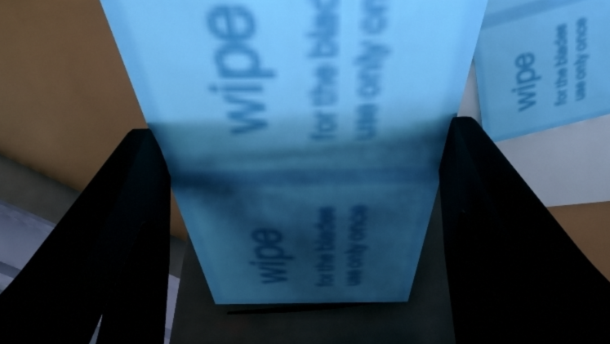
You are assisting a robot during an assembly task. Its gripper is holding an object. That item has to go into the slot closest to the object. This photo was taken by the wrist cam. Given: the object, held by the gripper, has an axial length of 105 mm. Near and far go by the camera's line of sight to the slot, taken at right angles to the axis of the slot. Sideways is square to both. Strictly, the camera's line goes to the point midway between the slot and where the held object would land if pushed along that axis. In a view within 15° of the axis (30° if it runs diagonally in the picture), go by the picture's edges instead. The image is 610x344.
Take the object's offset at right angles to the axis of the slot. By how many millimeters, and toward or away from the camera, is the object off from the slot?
2 mm toward the camera.
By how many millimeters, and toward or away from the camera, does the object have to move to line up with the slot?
2 mm away from the camera.
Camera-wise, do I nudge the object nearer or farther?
farther
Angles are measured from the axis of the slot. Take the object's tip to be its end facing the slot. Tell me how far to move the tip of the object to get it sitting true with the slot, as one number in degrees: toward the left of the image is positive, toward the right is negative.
-9°
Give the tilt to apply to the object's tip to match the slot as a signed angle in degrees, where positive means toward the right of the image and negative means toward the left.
+9°
